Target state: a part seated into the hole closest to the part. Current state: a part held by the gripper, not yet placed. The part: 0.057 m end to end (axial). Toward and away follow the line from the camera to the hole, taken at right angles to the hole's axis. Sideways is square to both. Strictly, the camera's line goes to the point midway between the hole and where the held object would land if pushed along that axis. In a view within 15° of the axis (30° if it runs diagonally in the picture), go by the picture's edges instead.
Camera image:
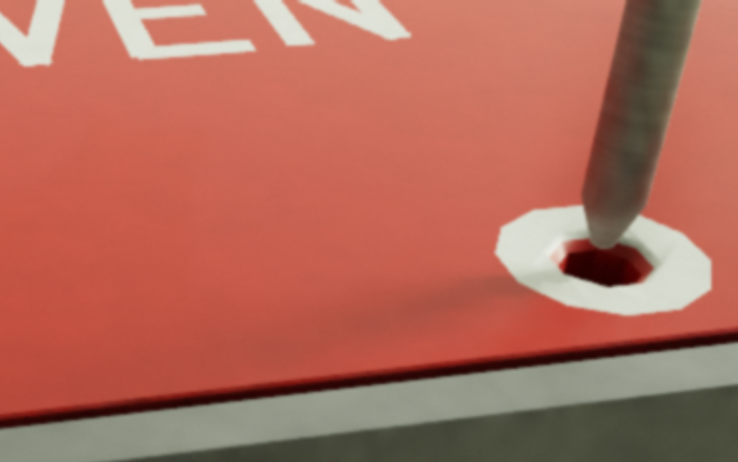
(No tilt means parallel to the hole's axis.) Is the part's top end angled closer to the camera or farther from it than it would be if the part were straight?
It's angled farther from the camera.
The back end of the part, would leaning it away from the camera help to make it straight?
No
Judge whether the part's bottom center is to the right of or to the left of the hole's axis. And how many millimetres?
0 mm
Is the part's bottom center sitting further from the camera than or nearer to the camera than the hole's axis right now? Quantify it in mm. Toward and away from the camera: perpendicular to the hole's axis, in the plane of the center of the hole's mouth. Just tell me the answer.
2 mm nearer
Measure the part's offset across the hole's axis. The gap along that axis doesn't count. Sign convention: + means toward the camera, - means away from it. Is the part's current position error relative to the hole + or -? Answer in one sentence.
The error is +.
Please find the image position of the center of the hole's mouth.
(602, 257)
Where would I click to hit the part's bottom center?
(601, 245)
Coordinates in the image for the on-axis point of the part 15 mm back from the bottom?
(639, 94)
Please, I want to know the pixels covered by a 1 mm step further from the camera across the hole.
5.1
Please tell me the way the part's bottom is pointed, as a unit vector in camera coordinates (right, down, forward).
[-0.02, 0.79, 0.61]
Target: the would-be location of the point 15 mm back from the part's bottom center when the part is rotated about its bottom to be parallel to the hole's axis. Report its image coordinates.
(639, 96)
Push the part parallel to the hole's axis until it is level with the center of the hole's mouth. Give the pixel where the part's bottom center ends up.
(597, 264)
